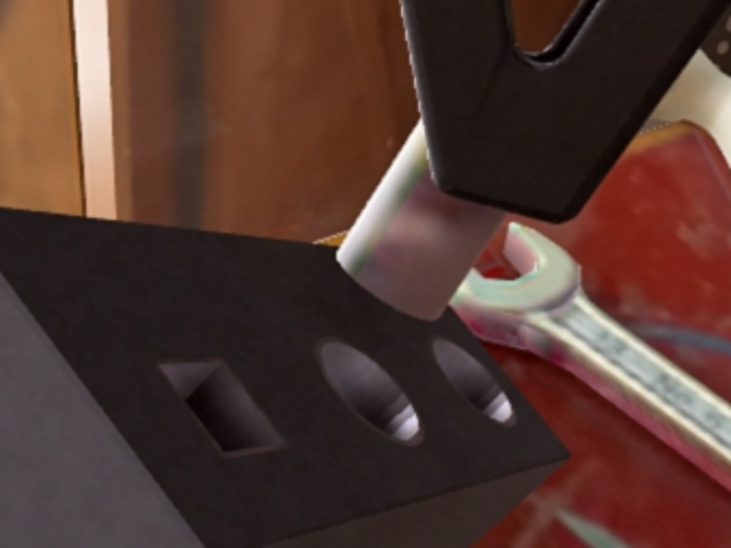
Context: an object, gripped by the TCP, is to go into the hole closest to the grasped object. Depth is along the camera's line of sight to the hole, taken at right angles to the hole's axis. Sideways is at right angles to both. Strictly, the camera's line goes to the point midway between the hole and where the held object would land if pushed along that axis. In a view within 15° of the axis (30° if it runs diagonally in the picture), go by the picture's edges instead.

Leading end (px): (388, 285)
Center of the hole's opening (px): (371, 390)
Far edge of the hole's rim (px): (386, 373)
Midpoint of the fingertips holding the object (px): (497, 197)
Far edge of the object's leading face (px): (401, 274)
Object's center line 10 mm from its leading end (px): (436, 210)
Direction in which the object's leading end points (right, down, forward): [-0.56, 0.77, 0.30]
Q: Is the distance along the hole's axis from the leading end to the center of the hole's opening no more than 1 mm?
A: No
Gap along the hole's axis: 8 mm
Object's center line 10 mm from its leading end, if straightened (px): (450, 222)
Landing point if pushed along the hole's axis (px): (337, 336)
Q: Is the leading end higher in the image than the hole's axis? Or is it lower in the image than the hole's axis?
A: Higher
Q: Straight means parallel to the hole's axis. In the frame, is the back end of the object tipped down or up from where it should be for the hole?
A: up
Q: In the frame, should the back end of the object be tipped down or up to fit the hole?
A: down
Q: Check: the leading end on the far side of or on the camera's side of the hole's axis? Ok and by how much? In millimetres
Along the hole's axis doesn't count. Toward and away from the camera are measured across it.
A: 4 mm to the far side
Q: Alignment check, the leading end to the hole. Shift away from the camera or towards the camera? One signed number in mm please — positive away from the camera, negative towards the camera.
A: -4
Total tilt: 11°
